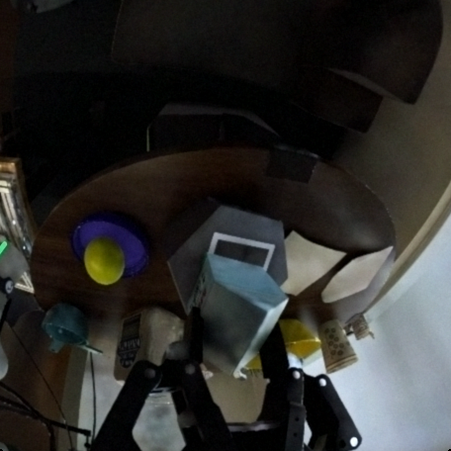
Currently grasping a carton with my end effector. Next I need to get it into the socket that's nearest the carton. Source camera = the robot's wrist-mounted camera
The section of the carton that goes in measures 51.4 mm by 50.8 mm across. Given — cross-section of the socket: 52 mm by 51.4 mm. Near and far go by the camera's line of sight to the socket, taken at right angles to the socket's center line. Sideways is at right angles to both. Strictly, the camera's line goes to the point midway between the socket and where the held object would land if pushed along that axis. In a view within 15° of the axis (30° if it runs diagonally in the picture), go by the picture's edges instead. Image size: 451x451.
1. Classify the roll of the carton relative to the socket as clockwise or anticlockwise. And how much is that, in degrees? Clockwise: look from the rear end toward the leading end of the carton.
Clockwise, 3°

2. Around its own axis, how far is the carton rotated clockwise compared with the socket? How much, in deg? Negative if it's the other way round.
3

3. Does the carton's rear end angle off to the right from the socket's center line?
No

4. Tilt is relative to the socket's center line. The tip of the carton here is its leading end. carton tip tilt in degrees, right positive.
8

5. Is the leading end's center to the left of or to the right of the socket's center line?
Left

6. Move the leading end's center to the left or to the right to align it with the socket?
Right

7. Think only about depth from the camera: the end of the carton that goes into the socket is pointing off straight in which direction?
Away from the camera
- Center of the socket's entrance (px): (236, 272)
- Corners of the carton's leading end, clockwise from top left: (205, 250), (262, 266), (240, 316), (187, 304)
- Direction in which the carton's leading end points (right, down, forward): [-0.17, -0.16, 0.97]
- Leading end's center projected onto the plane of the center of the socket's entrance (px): (221, 282)
